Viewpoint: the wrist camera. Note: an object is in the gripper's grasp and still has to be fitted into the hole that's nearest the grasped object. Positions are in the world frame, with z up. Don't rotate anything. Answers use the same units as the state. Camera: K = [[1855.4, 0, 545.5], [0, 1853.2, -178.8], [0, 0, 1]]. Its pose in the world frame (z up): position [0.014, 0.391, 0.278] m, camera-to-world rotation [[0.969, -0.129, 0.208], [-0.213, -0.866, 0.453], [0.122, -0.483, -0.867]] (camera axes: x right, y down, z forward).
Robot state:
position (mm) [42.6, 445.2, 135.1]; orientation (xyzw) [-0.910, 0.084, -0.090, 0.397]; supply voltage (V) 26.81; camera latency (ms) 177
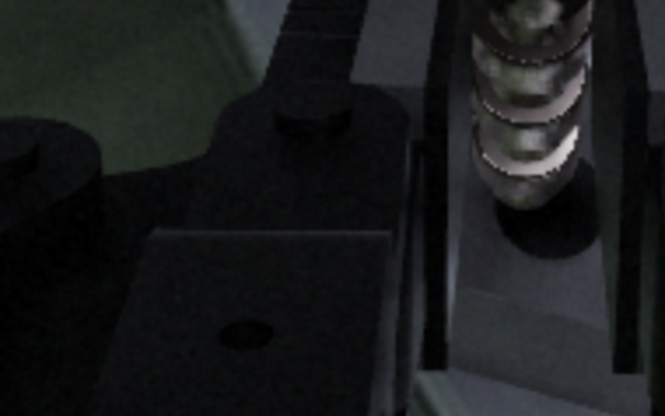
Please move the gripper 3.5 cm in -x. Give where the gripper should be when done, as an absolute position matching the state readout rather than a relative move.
[7.6, 445.2, 135.1]
